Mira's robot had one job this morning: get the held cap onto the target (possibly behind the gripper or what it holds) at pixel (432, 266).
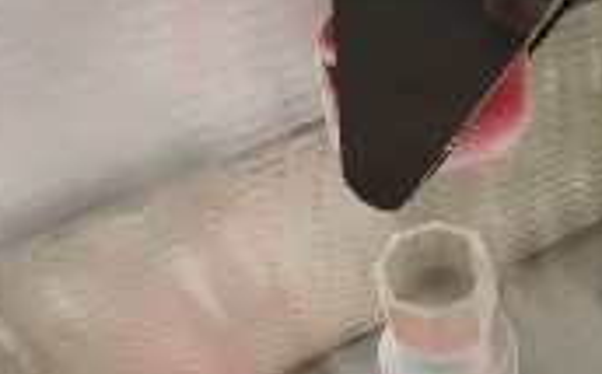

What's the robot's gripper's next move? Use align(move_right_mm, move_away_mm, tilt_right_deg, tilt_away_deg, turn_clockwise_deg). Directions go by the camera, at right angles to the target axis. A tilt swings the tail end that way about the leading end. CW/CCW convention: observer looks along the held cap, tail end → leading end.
align(-2.0, 0.8, -4, -16, 0)
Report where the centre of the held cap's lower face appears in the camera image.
(426, 125)
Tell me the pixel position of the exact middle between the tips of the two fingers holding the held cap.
(411, 158)
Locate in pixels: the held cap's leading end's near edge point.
(437, 175)
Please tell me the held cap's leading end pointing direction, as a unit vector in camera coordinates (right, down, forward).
[0.11, 0.84, 0.54]
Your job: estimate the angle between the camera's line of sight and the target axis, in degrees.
37°
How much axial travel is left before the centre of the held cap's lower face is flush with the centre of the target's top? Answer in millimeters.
28.4 mm
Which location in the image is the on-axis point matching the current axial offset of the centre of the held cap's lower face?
(408, 123)
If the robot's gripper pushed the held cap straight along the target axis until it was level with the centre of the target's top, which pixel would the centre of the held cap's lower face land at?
(447, 269)
